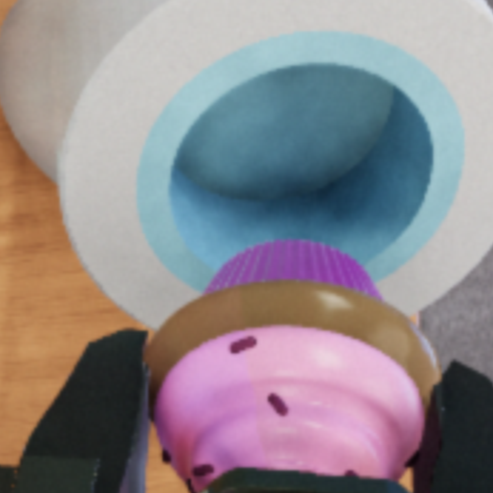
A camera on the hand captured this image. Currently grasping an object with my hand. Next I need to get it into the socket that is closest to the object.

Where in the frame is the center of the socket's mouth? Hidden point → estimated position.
(302, 183)
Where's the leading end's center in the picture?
(292, 296)
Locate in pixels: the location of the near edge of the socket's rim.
(269, 70)
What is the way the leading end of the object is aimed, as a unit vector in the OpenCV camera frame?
[0.04, -0.72, 0.70]
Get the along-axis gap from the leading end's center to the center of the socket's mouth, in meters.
0.0230 m
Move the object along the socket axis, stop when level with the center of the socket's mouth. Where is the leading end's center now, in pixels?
(271, 221)
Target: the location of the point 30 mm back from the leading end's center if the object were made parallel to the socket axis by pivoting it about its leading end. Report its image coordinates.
(325, 413)
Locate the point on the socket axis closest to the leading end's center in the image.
(326, 257)
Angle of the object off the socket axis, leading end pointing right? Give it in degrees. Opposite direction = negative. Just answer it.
12
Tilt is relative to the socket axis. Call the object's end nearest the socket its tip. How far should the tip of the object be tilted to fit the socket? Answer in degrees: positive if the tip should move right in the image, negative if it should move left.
-12°
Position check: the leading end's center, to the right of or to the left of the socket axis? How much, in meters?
left, 0.0081 m
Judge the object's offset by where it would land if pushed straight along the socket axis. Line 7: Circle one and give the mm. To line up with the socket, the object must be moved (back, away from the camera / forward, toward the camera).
Forward, toward the camera, 6.7 mm
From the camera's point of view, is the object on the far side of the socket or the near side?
The far side
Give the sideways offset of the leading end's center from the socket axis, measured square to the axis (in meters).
0.0105 m
